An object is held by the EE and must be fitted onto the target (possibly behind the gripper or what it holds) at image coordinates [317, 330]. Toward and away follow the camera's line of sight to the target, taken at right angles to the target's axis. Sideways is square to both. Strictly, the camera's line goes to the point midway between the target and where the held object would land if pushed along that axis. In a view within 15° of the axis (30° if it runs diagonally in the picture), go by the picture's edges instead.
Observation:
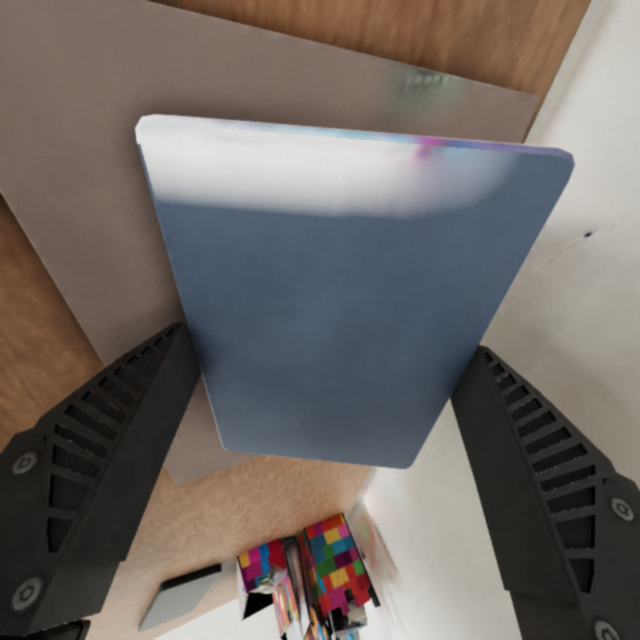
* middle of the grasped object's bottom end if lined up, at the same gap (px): [342, 371]
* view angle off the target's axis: 45°
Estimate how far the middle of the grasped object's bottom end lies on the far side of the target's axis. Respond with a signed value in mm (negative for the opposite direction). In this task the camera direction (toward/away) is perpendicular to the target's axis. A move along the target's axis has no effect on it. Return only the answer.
-22.5
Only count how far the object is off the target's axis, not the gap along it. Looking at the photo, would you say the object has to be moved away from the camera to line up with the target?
Yes
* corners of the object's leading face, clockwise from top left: [156, 113], [553, 146], [406, 448], [230, 430]
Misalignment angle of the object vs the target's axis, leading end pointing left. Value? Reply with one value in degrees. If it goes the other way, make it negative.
-23
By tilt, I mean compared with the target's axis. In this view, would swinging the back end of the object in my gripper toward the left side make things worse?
Yes
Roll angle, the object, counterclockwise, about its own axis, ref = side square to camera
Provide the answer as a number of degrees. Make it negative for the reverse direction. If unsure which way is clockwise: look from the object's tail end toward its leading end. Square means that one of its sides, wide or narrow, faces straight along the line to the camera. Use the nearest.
-2
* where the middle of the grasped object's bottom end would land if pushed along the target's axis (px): [303, 303]
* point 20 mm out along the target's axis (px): [332, 353]
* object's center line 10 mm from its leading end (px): [327, 360]
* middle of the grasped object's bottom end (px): [328, 343]
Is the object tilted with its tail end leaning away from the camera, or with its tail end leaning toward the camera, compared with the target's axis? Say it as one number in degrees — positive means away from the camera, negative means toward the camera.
-13
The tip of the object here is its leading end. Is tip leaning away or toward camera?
away
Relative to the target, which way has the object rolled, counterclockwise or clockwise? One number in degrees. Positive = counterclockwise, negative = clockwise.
0
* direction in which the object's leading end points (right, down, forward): [0.07, -0.59, 0.81]
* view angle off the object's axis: 41°
